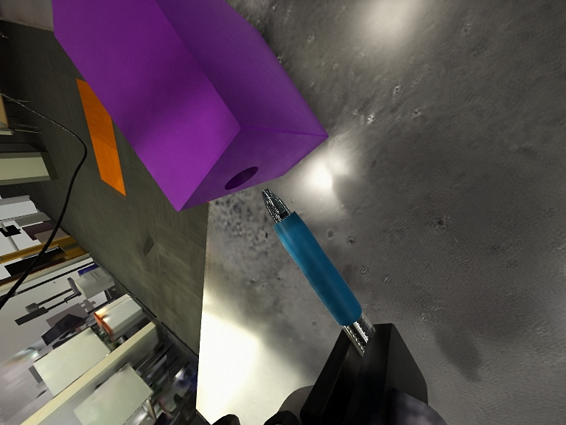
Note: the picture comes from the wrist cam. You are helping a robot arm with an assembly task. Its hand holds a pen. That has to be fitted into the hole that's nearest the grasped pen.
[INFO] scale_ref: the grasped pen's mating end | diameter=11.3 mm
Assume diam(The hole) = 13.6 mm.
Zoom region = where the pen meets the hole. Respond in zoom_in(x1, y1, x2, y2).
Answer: zoom_in(150, 140, 340, 330)
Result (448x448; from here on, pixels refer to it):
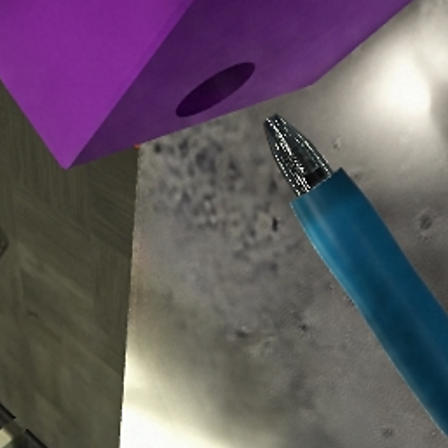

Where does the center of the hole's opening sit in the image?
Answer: [216, 90]

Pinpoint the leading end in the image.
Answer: [270, 118]

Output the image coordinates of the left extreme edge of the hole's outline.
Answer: [177, 116]

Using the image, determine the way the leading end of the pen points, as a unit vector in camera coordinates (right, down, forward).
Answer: [-0.56, -0.83, -0.01]

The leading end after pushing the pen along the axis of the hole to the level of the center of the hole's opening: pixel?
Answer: [242, 78]

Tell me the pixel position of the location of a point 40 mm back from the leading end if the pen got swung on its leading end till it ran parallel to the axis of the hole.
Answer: [417, 333]

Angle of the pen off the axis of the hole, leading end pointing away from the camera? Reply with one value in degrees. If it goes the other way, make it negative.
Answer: 0.6

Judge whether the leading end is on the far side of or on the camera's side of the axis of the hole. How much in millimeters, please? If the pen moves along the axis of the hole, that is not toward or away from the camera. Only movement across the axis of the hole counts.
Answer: far side, 2.1 mm

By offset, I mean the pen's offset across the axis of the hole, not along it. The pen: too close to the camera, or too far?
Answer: Too far
